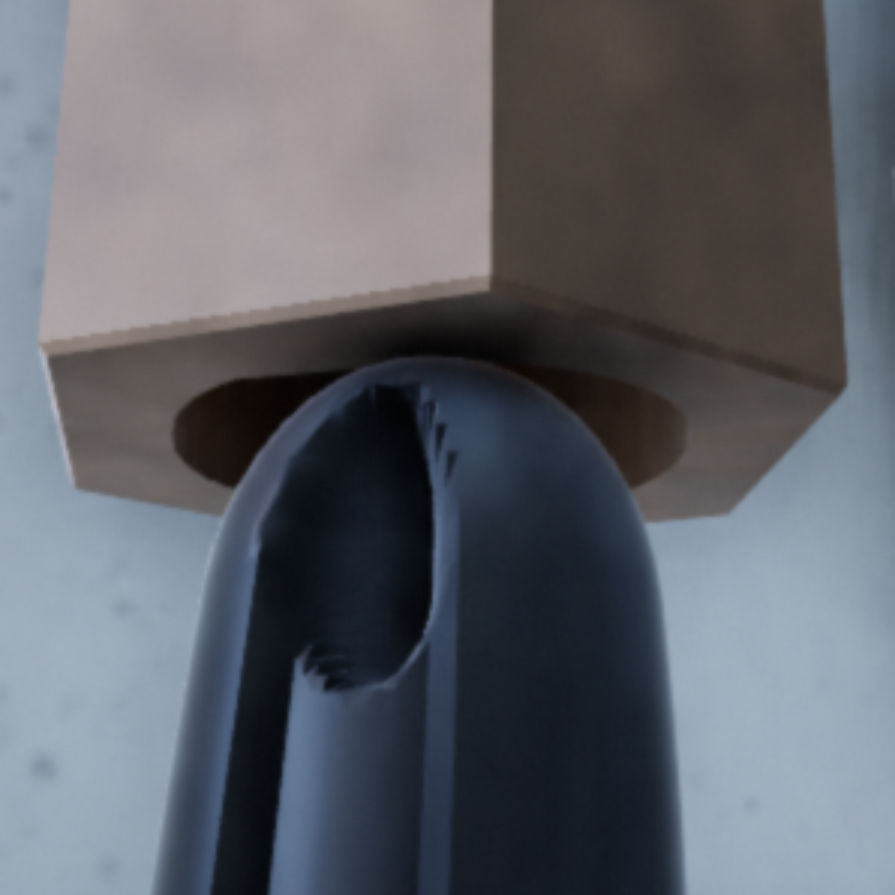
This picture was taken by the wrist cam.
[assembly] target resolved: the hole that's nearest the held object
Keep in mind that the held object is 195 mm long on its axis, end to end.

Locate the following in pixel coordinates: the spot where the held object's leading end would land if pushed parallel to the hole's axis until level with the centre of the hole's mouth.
(440, 366)
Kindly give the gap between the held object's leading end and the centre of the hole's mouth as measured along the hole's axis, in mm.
0.0
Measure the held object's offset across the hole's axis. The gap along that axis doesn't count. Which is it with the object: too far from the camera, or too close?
Too close to the camera, 13.3 mm.
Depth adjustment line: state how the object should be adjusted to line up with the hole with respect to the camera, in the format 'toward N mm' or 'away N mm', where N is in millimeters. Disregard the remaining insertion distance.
away 13.3 mm
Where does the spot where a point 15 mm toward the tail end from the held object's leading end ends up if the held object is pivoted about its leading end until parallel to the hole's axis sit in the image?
(436, 660)
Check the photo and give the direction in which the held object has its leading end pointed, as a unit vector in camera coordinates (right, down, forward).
[0.01, -0.95, 0.32]
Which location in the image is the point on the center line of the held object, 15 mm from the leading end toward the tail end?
(429, 661)
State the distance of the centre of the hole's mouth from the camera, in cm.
11.0 cm
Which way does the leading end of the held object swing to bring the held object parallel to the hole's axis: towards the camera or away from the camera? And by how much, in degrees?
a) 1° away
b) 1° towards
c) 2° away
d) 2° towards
c
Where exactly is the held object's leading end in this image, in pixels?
(440, 367)
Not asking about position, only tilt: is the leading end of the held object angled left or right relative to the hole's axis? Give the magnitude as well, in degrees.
1° right
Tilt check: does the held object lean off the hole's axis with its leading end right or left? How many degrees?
1° right
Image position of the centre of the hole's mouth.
(432, 446)
